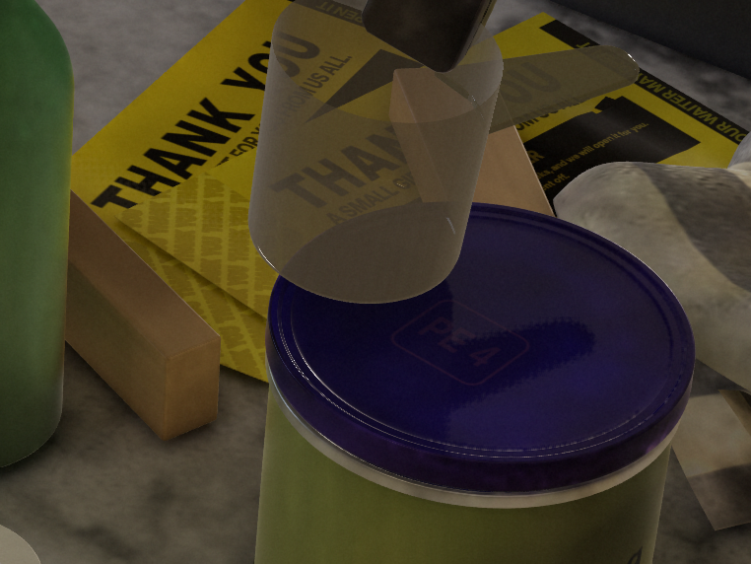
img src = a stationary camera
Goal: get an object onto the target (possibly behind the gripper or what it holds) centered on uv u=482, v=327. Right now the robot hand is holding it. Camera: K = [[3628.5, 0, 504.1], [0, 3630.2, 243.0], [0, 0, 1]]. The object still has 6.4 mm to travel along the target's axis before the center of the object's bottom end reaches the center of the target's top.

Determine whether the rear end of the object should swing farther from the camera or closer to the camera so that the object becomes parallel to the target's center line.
Farther

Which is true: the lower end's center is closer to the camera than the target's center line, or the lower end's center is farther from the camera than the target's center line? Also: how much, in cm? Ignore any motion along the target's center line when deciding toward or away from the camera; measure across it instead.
1.62 cm farther

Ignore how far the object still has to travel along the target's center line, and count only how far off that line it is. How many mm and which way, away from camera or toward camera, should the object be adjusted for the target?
16.2 mm toward the camera.

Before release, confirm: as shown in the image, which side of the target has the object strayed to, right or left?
Left

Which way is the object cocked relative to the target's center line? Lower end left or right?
Left

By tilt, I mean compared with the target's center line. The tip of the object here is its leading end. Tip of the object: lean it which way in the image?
Right
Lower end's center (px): [353, 238]
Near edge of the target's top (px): [470, 462]
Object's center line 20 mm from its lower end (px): [367, 161]
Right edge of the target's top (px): [696, 353]
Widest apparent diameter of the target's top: 431 px
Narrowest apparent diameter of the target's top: 254 px
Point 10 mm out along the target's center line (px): [488, 287]
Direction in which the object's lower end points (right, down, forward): [-0.17, 0.77, 0.62]
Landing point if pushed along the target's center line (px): [350, 264]
